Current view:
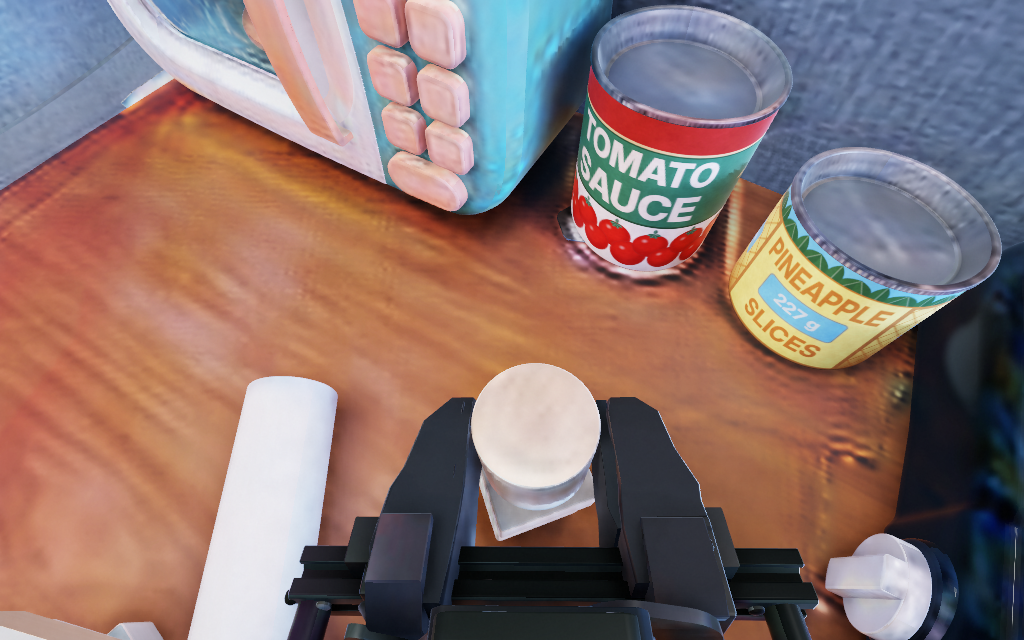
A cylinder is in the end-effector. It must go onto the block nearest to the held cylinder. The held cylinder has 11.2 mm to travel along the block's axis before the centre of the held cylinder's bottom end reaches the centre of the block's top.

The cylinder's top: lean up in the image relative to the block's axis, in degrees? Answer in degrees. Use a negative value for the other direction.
0.0
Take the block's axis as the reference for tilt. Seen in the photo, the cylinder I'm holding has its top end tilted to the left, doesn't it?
Yes
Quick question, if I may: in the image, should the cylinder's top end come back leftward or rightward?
It should come back 3.8° rightward.
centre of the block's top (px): [534, 465]
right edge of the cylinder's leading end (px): [588, 454]
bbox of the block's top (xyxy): [469, 404, 602, 534]
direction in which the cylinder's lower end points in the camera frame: [0.04, 0.50, 0.87]
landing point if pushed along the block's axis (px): [533, 464]
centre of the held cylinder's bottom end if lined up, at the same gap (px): [536, 455]
